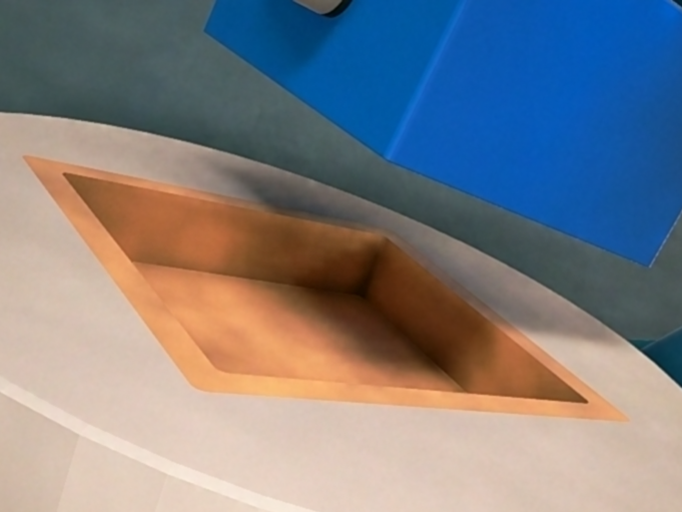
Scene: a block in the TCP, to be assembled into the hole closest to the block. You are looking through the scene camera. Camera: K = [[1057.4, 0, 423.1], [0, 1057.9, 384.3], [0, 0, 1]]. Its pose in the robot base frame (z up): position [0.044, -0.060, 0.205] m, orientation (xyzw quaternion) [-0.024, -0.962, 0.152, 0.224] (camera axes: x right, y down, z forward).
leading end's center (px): (426, 149)
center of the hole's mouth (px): (322, 286)
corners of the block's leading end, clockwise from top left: (200, 29), (451, 142), (652, 269), (386, 161)
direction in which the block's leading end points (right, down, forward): [-0.45, 0.85, 0.28]
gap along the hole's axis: 20.7 mm
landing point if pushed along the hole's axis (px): (384, 258)
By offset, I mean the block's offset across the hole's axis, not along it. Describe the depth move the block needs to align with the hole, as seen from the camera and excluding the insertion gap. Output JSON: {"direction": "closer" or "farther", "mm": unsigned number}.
{"direction": "closer", "mm": 28.4}
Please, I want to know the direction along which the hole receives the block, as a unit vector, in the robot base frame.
[0.15, 0.68, -0.72]
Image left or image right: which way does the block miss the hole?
Image right
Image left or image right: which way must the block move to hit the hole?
Image left
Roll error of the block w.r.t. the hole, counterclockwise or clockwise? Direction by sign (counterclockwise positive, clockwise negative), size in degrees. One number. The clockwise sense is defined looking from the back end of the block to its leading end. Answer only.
1
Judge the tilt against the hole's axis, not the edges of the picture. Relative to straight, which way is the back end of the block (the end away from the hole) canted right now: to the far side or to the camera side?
Far side
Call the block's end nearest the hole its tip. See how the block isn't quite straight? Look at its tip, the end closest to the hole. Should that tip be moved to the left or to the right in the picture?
Right
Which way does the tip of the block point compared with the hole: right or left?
Left
